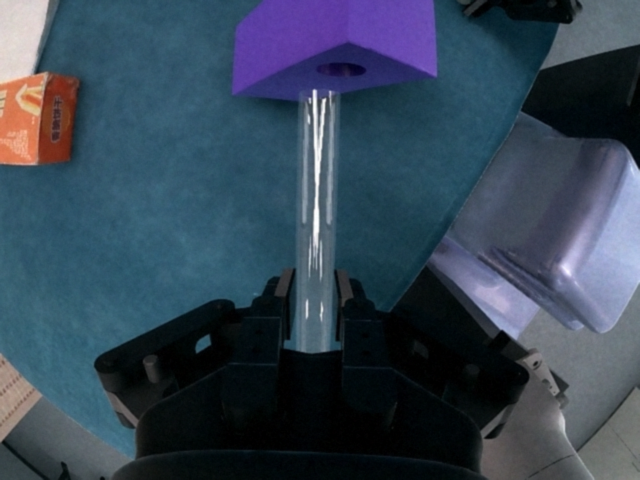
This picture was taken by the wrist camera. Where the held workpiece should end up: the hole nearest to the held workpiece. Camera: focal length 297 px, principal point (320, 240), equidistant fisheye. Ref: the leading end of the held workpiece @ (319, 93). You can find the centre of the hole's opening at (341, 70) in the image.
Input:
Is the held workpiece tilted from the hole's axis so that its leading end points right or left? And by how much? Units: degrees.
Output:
0.2° right
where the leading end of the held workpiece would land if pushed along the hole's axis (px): (320, 67)

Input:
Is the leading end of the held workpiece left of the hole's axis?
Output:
yes

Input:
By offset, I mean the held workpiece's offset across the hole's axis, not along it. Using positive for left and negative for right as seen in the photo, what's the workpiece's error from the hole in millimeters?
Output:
+10.0 mm
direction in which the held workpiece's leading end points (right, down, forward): [0.03, -0.97, -0.25]

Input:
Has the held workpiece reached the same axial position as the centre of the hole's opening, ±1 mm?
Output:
no

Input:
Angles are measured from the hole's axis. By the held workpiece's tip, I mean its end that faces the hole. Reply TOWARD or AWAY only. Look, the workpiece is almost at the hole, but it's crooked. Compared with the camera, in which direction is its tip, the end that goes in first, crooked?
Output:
AWAY

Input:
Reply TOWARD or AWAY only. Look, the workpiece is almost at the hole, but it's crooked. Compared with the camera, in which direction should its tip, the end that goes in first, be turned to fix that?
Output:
TOWARD

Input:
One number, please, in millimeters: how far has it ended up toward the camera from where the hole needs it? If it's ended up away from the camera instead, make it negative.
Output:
+3.5 mm

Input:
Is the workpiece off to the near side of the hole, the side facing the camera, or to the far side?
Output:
near
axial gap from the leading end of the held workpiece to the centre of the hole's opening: 0.0134 m
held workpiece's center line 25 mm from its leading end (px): (318, 144)
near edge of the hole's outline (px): (342, 62)
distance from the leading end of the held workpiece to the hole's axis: 0.0106 m
